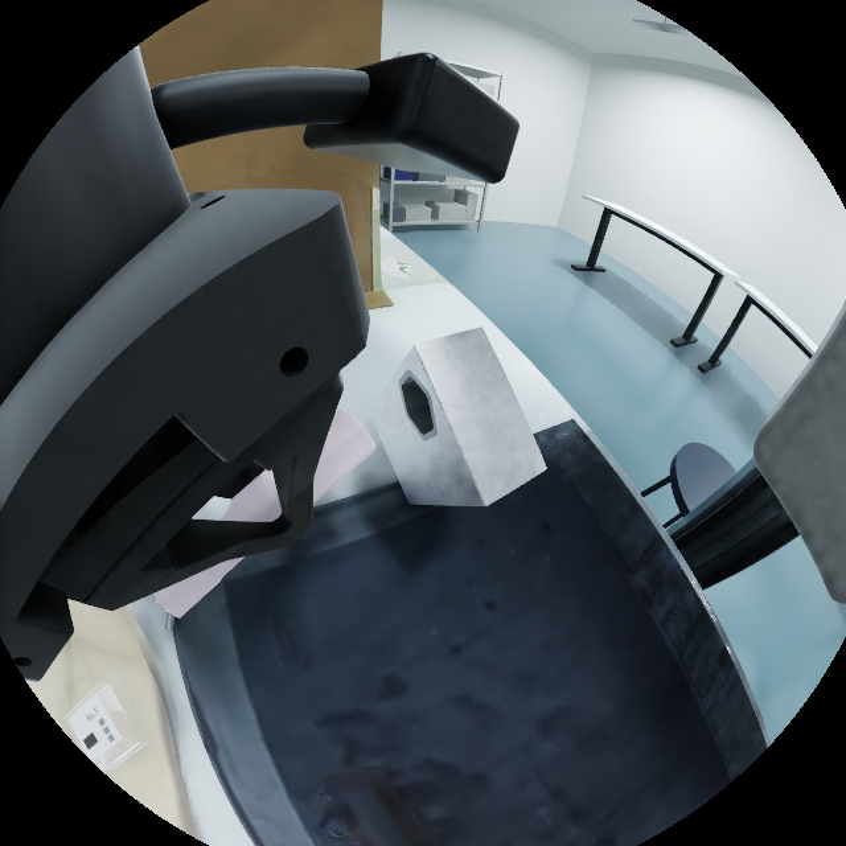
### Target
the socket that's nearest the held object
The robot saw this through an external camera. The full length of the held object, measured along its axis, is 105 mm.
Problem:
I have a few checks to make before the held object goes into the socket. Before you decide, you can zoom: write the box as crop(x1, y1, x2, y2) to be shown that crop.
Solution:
crop(140, 240, 510, 610)
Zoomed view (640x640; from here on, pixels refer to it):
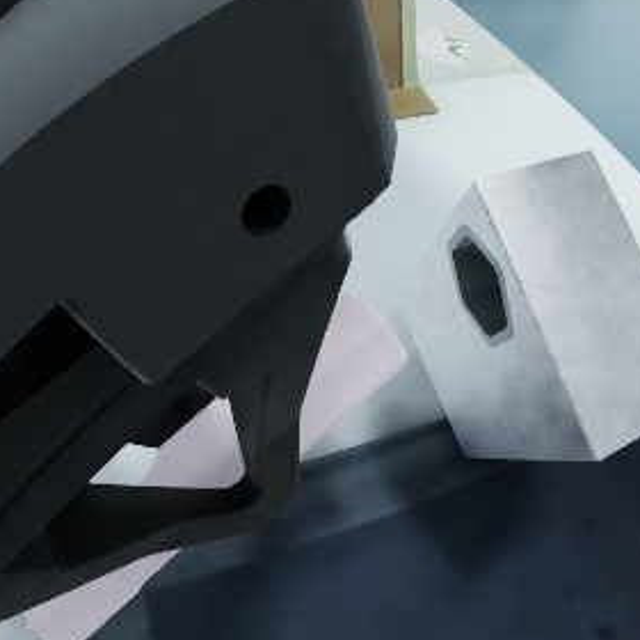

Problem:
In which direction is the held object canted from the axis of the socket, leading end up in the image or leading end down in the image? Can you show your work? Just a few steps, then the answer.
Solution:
Leading end at (378, 327)
50 mm back along its center line: (206, 475)
If it were straight, that would be at (169, 410)
The difference has a component of 73.6 px down in the image
At about 4.77 px/mm, that's 73.6 / 4.77 = 15.4 mm
Its rear end leans asin(15.4 / 50) = 18° that way, so its leading end points up in the image
So: up

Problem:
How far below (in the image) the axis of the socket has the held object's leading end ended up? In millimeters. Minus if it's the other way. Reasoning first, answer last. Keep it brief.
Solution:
Leading end at (378, 327), socket at (478, 287)
Gap along the axis ≈ 26.4 mm
Pushed straight in, it lands at (479, 288)
Its miss has a component of 1.7 px down in the image
Scale that way ≈ 4.19 px/mm
Offset = 1.7 / 4.19 = 0.4 mm
So: 0.4

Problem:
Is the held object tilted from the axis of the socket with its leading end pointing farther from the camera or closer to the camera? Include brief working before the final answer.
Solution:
If it were straight, the held object would be seen about 78° from end-on
It's seen about 76° from end-on
Its rear end leans 78 - 76 = 2° closer to the camera, so its leading end points farther from the camera
So: farther

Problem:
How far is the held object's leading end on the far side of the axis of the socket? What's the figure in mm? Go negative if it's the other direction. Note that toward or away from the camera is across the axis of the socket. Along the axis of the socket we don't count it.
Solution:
-0.6

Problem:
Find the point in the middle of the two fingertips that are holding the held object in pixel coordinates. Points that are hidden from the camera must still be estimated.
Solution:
(244, 468)

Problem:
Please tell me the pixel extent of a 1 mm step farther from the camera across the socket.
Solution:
1.6

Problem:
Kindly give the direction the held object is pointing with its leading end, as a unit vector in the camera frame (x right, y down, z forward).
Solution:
[0.69, -0.61, 0.39]

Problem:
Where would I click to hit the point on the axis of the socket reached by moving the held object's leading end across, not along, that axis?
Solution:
(376, 326)

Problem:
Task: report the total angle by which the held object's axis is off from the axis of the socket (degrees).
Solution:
18°
